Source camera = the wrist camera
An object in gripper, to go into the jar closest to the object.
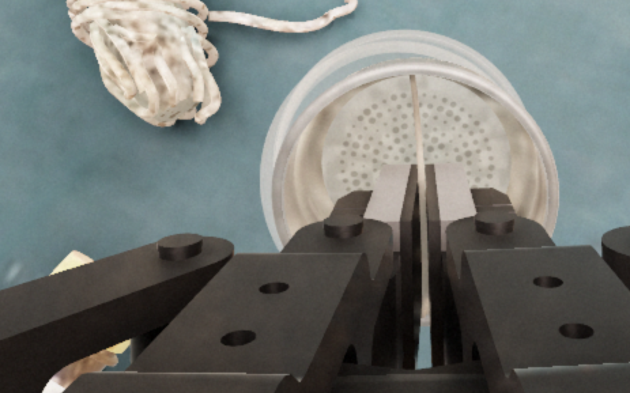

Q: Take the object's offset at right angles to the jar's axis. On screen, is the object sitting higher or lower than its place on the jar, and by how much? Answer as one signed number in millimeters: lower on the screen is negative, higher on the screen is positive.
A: -6.4 mm
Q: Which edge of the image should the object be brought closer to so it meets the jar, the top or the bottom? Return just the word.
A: top
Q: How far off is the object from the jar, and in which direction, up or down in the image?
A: 6.4 mm down
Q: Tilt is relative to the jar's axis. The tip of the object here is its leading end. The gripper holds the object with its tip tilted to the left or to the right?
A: The tip is tilted to the right.
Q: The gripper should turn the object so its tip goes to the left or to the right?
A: So the tip goes to the left.
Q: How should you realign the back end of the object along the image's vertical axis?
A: Tilt it up
